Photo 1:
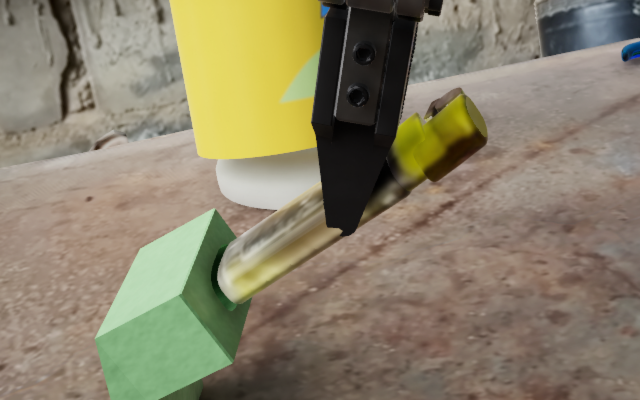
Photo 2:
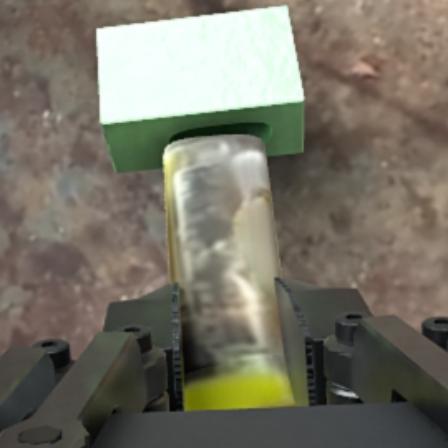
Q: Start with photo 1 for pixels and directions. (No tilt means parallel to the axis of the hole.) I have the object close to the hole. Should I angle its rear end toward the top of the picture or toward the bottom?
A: Bottom

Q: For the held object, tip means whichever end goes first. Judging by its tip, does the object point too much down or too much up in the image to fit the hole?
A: down

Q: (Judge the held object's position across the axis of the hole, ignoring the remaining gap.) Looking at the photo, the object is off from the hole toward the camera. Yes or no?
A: Yes

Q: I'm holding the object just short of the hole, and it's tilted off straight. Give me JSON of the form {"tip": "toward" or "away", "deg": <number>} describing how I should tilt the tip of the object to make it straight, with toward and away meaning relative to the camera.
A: {"tip": "toward", "deg": 3}

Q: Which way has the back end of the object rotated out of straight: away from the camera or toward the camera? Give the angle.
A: Toward the camera, 3°

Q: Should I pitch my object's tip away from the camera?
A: No.
